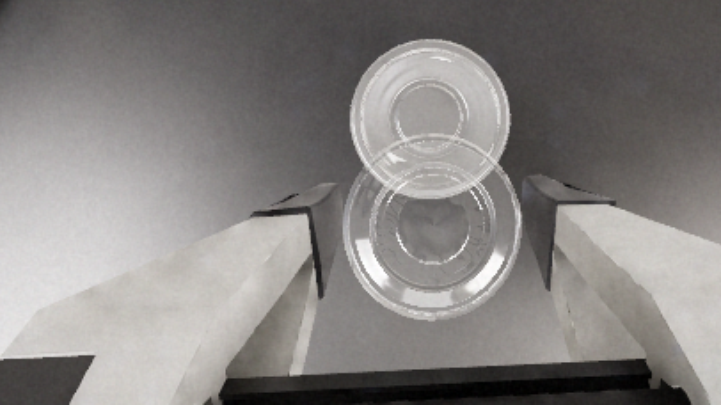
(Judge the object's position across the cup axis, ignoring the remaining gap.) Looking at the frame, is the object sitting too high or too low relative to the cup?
Too low
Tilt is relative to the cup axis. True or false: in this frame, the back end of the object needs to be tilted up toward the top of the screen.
False
